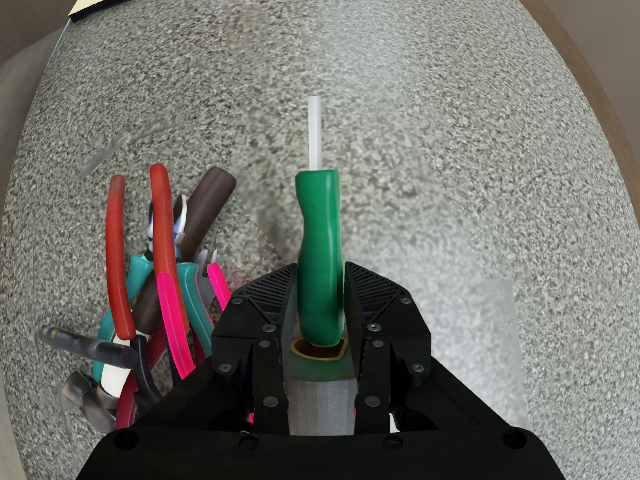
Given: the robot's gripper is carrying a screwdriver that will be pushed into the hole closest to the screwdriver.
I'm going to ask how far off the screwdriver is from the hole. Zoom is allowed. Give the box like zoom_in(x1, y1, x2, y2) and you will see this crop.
zoom_in(230, 180, 430, 380)
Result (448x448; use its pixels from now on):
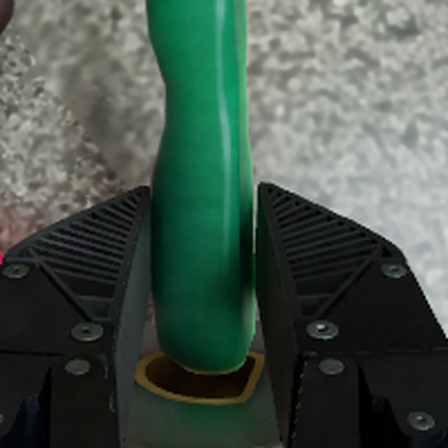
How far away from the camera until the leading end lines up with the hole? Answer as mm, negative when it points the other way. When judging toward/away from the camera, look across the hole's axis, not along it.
-4.0
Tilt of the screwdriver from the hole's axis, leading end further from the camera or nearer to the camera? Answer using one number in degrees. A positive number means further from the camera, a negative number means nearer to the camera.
+5.5
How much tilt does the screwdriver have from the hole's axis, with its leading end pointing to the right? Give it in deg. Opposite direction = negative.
+1.0
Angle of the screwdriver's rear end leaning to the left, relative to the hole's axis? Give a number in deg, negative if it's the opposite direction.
+1.0
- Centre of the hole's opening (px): (204, 372)
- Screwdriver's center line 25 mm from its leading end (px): (207, 275)
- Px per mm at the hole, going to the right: 4.0
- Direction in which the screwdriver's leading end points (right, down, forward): [0.03, 0.97, 0.24]
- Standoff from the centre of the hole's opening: 0.4 mm
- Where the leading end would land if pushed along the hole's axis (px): (210, 365)
